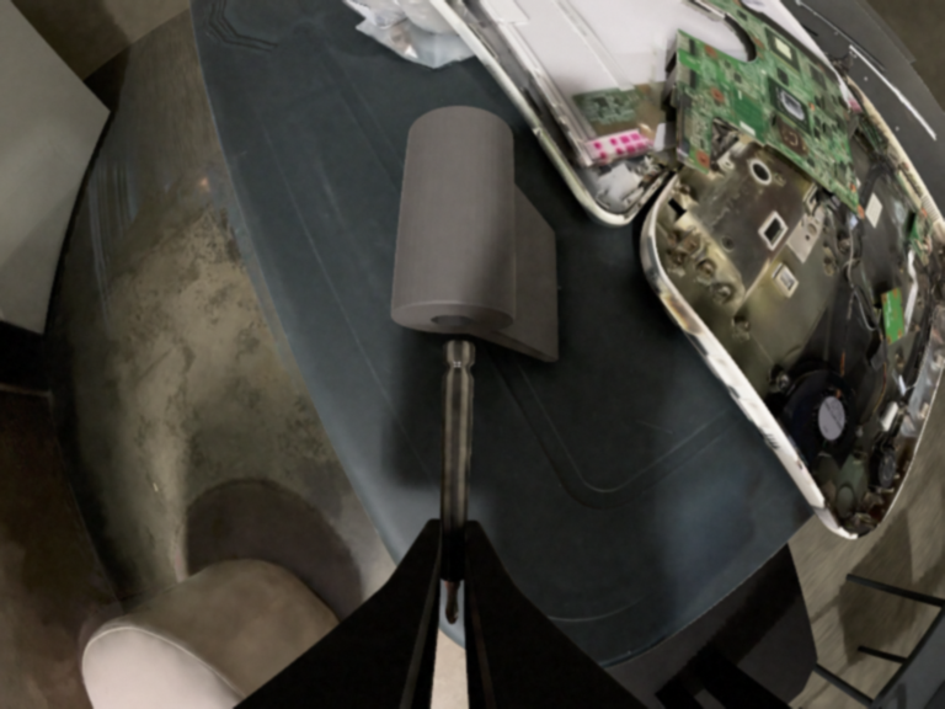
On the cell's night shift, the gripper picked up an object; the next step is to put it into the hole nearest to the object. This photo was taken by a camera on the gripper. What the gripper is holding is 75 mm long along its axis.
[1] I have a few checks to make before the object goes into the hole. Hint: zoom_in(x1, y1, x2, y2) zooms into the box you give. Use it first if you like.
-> zoom_in(400, 280, 560, 440)
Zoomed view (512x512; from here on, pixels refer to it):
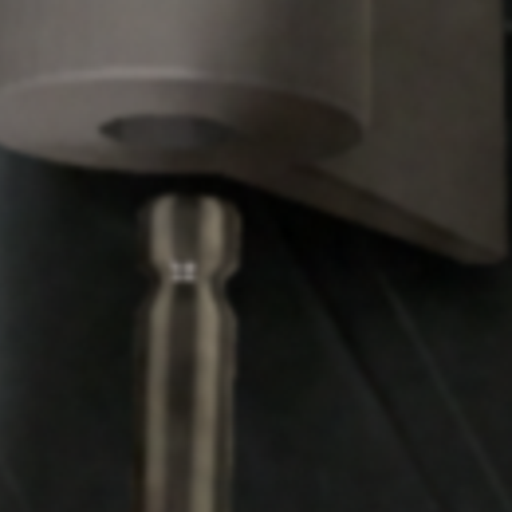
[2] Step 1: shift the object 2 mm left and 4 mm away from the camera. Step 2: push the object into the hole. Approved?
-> Not yet. That move goes the wrong way. Swing the object's rear end 3° toward the camera, pivoting on its leading end. Shift the object 2 mm left and 4 mm toward the camera. Then guide it straight in.
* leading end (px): (189, 201)
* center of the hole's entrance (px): (169, 132)
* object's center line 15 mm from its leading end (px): (183, 393)
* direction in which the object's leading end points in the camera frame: [0.03, -0.99, 0.12]
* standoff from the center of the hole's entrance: 5 mm
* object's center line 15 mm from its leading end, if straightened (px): (183, 393)
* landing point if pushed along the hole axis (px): (191, 145)
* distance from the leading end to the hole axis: 4 mm
